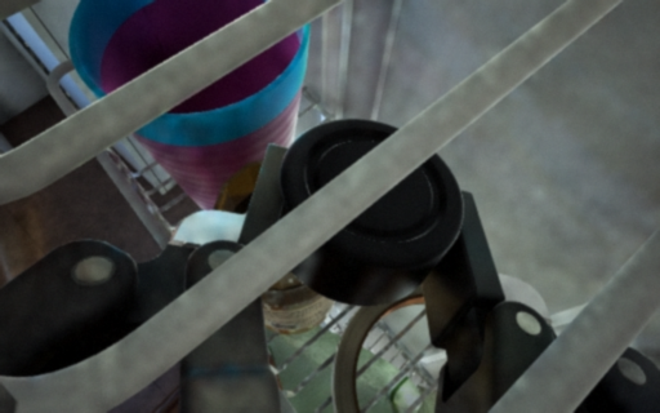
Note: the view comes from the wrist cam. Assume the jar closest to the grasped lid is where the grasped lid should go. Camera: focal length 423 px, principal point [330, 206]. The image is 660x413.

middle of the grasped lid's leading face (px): [354, 229]
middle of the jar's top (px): [276, 212]
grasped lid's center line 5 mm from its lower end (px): [359, 218]
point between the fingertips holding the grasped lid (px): [359, 190]
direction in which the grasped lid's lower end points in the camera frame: [-0.21, 0.59, 0.78]
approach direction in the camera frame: [-0.04, 0.41, 0.91]
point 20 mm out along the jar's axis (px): [270, 180]
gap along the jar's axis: 1.02 cm
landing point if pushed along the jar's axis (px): [351, 241]
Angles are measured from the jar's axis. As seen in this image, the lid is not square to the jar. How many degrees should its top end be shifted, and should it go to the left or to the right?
10.3 degrees, to the left
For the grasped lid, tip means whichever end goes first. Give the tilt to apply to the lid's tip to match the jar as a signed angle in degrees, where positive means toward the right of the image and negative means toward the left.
+10.3°
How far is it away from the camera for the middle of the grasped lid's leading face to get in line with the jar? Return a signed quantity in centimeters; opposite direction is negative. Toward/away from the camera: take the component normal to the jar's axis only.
0.91
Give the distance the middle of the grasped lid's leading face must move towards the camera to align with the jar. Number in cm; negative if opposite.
-0.91
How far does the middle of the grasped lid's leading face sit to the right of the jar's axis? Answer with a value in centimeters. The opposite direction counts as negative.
2.17
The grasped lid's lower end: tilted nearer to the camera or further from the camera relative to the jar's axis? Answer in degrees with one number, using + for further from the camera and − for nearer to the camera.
-13.2
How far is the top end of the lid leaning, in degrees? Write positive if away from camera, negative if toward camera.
+13.2°
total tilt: 16.7°
